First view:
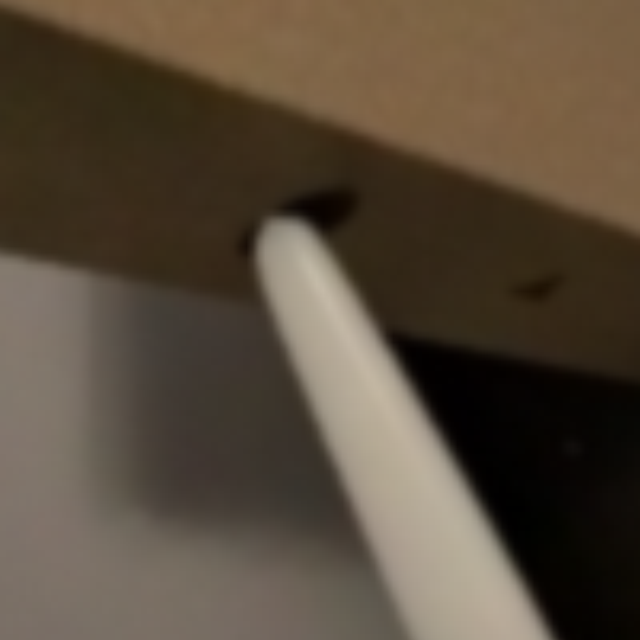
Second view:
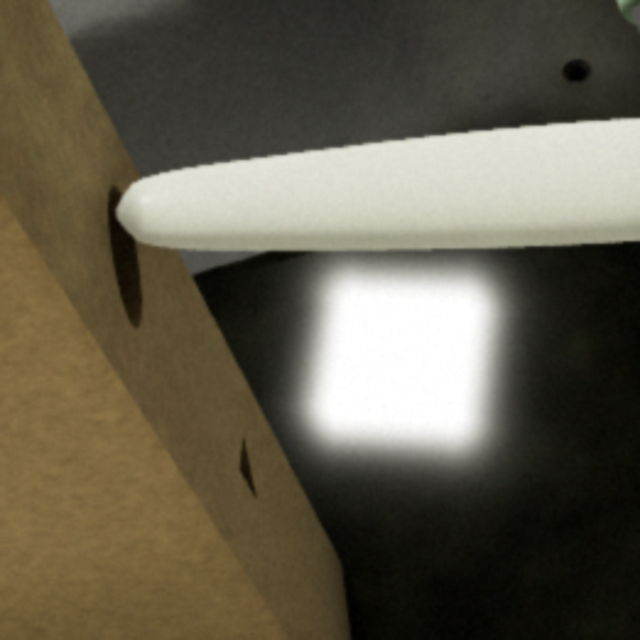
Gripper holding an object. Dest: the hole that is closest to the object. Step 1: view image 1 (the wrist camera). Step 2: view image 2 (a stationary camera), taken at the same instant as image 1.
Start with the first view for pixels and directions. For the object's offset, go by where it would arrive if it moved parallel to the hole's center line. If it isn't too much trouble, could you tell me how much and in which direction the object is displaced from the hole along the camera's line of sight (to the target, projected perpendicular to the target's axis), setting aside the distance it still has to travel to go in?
4.3 mm toward the camera
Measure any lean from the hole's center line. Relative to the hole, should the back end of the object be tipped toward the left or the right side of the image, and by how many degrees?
Toward the left side, 14 degrees
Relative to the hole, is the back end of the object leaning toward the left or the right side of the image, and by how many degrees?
Toward the right side, 14 degrees
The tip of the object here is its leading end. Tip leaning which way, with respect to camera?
Toward the camera.
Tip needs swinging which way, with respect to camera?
Away from the camera.
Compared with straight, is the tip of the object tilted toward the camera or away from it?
The tip is tilted 13° toward the camera.
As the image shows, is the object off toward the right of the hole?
No
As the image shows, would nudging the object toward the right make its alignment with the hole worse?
No
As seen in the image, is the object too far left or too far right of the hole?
Too far left
